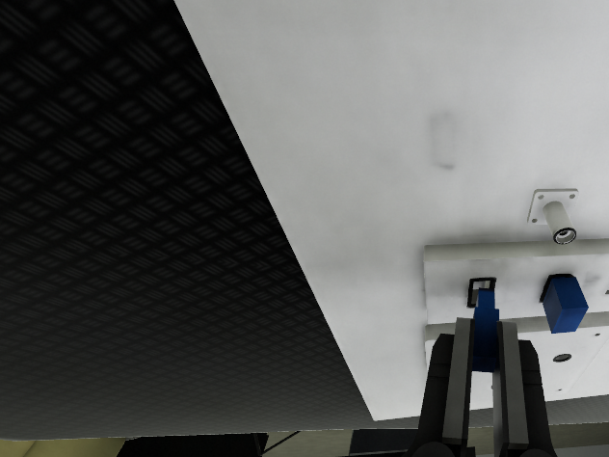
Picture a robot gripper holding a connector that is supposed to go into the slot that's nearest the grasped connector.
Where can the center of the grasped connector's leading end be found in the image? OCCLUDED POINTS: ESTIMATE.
(484, 302)
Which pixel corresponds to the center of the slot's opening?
(480, 293)
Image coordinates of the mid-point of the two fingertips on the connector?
(483, 351)
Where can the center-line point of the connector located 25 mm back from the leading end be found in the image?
(483, 362)
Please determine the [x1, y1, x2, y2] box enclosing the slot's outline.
[470, 280, 490, 305]
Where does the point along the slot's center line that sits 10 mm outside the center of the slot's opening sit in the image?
(483, 314)
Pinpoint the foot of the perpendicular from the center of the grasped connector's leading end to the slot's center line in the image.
(482, 312)
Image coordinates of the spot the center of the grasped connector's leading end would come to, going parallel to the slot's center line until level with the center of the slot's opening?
(481, 284)
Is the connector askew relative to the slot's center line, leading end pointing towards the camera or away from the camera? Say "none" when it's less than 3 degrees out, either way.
Away
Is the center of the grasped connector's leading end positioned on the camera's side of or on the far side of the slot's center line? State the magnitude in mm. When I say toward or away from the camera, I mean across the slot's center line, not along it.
Camera's side, 7.3 mm
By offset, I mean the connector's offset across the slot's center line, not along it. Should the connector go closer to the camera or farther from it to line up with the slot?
Farther
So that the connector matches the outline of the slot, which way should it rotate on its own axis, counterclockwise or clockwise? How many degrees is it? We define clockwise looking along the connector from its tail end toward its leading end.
Counterclockwise, 2.3 degrees
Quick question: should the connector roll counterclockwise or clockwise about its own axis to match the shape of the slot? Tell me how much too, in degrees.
Counterclockwise, 2.3 degrees
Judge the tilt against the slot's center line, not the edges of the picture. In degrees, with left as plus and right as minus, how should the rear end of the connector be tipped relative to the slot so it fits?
-7.3°
